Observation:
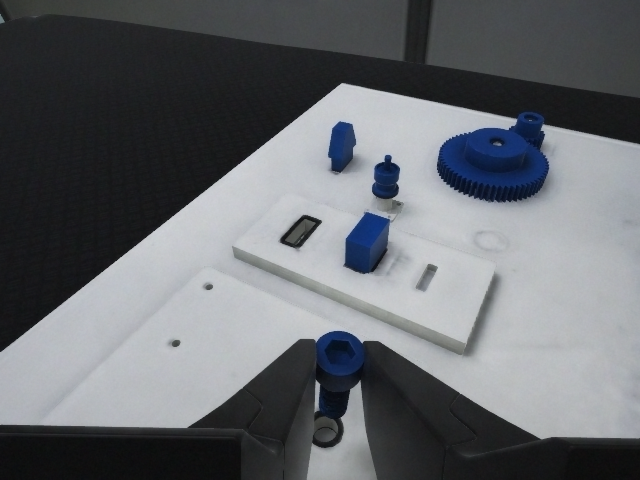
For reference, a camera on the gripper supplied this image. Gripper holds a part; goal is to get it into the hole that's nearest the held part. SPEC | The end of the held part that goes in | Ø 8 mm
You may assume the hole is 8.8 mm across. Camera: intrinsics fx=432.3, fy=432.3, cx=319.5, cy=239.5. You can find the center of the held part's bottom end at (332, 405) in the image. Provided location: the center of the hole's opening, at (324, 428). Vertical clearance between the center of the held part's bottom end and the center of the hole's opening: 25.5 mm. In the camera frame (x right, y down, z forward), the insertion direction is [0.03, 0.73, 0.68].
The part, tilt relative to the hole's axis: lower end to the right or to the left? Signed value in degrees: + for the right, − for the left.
-4
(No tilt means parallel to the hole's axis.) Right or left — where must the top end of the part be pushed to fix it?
It must be pushed to the left.
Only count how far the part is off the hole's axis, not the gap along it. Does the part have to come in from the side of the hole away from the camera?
No
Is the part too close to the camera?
Yes.
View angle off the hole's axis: 24°
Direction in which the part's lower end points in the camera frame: [-0.04, 0.73, 0.68]
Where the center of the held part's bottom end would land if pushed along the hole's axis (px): (333, 443)
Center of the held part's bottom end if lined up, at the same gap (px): (322, 390)
